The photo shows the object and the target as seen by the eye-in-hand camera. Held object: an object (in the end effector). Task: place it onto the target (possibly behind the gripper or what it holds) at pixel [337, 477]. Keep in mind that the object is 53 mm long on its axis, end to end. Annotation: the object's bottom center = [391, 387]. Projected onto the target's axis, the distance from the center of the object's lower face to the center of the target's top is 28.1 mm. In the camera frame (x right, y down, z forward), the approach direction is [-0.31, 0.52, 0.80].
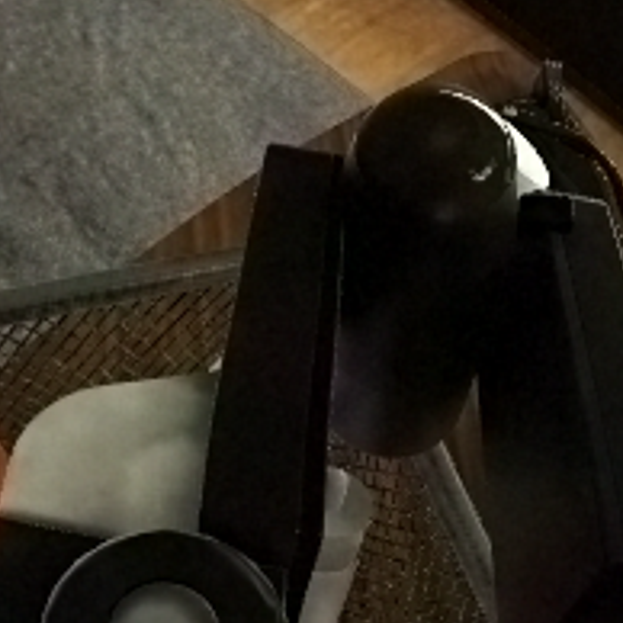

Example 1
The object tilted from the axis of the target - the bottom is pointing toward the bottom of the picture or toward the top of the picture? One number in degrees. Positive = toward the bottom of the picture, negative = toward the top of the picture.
-5

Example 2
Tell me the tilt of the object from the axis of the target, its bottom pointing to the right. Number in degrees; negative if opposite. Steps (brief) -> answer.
Bottom at [391, 387]
50 mm back along its center line: [438, 147]
If it were straight, that would be at [571, 121]
The difference has a component of 133.1 px to the left
At about 12.41 px/mm, that's 133.1 / 12.41 = 10.7 mm
Its back end leans asin(10.7 / 50) = 12° that way, so its bottom points to the right
So: 12

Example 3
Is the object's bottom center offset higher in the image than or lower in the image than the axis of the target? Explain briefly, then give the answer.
Bottom at [391, 387], target at [337, 477]
Gap along the axis ≈ 28.1 mm
Pushed straight on, it lands at [339, 463]
Its miss has a component of 14.2 px toward the top of the picture
Scale that way ≈ 6.13 px/mm
Offset = 14.2 / 6.13 = 2.3 mm
So: Higher
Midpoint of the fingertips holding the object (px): [417, 259]
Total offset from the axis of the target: 2.3 mm
